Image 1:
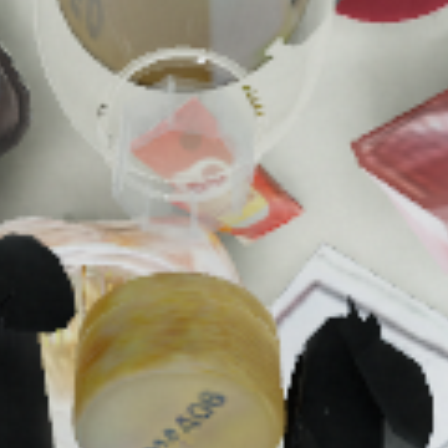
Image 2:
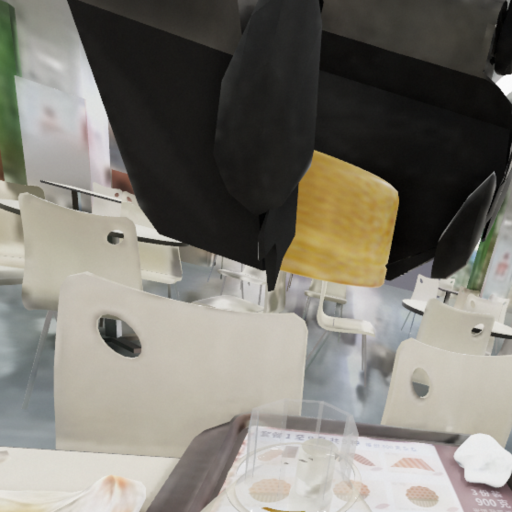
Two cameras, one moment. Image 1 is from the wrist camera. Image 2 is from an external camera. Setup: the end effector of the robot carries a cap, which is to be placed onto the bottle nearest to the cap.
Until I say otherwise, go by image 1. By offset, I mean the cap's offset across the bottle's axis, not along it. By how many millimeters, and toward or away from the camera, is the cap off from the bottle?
4.4 mm away from the camera.

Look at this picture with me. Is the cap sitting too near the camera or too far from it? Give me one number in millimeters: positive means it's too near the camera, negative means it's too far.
-4.4 mm
